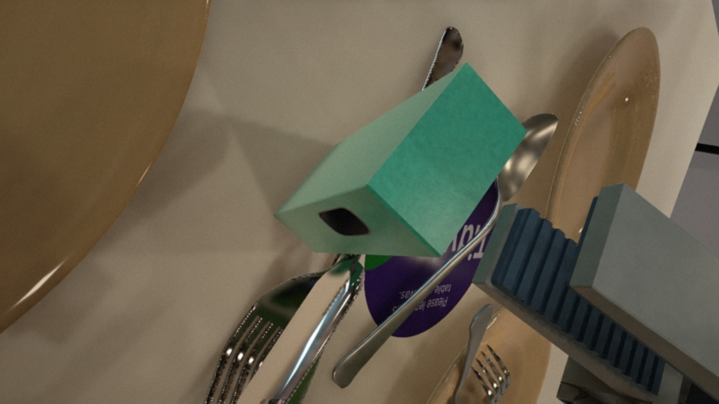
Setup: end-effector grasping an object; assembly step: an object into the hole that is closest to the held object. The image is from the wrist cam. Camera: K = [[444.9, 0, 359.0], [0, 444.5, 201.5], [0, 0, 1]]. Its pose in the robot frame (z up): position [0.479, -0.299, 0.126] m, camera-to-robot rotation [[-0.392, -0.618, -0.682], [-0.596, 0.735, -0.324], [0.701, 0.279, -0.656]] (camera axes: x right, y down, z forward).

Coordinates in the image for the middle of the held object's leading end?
(352, 263)

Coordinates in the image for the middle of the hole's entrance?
(342, 223)

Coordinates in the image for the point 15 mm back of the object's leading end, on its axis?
(319, 313)

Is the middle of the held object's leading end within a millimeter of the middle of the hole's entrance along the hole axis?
No

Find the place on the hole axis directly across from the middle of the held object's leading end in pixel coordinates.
(328, 241)

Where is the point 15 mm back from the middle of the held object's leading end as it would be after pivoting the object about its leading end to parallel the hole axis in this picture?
(315, 312)

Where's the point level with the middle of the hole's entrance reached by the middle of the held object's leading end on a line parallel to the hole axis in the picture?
(366, 245)

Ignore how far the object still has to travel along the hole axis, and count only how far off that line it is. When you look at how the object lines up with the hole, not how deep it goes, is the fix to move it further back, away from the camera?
No

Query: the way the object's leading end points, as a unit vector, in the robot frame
[-0.07, -0.99, -0.14]

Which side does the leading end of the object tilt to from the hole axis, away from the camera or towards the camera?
Away

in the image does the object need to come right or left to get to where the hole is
left

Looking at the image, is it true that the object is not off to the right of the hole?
No

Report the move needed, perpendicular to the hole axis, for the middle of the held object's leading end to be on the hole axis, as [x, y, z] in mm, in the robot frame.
[7.5, 0.0, -4.5]

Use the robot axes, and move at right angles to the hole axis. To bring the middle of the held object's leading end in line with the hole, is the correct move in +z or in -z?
-z

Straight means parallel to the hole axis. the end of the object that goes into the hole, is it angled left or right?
left

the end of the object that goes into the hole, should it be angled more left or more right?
right

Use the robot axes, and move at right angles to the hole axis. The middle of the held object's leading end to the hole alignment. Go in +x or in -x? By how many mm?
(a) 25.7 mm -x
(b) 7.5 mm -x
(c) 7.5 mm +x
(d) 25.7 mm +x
c
